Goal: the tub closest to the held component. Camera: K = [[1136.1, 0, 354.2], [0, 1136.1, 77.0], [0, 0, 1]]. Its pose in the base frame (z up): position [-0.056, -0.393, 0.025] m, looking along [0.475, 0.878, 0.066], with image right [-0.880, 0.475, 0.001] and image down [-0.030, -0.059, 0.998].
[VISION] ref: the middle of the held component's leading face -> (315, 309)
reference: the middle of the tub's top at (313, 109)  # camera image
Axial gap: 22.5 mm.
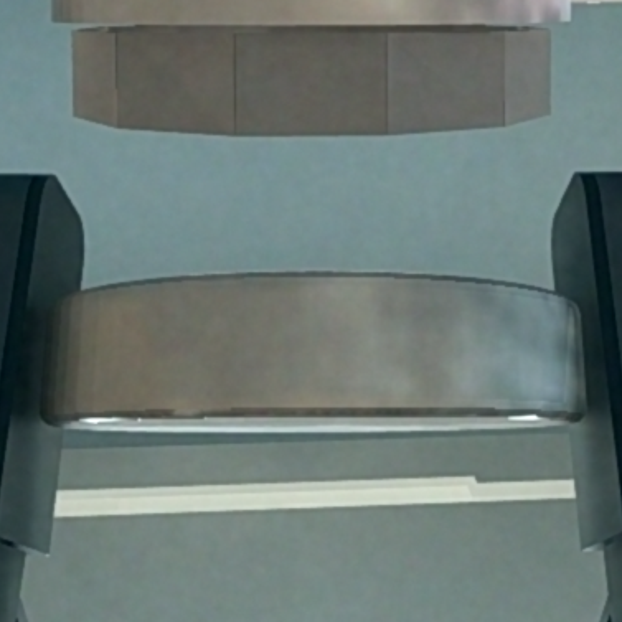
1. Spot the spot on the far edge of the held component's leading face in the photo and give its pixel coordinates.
(314, 336)

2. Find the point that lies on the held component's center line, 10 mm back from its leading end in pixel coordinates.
(315, 401)

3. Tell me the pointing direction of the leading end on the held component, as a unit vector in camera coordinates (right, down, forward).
[-0.01, -0.95, 0.32]

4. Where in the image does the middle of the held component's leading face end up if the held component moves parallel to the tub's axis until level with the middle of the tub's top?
(314, 110)

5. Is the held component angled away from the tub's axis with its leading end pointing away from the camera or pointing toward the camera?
away

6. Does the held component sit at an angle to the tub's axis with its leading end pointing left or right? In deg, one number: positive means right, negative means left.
0

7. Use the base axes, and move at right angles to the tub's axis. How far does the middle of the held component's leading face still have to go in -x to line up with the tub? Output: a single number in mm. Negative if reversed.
-1

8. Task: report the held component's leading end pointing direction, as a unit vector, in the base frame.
[0.19, 0.33, -0.92]

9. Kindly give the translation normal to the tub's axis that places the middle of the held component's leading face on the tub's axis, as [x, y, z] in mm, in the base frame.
[0.5, 0.6, 0.0]
